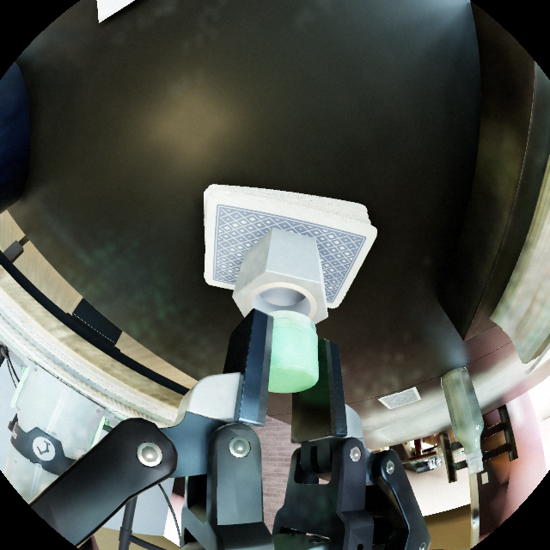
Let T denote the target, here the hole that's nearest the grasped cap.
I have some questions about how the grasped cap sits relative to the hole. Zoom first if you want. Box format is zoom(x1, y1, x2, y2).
zoom(190, 240, 370, 420)
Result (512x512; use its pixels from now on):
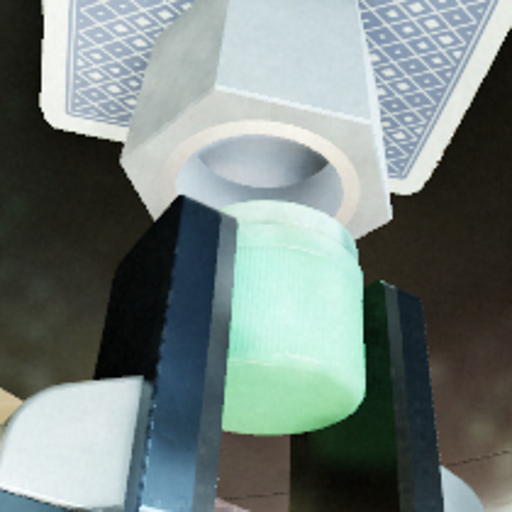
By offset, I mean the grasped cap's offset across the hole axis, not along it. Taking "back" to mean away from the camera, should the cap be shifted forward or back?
back
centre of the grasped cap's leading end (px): (268, 256)
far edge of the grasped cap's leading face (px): (264, 303)
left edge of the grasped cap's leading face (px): (179, 251)
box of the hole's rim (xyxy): [176, 134, 342, 244]
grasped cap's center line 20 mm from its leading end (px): (262, 385)
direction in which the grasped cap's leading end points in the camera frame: [0.06, -0.65, 0.76]
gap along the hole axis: 14.3 mm
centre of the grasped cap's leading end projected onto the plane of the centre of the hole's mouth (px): (272, 182)
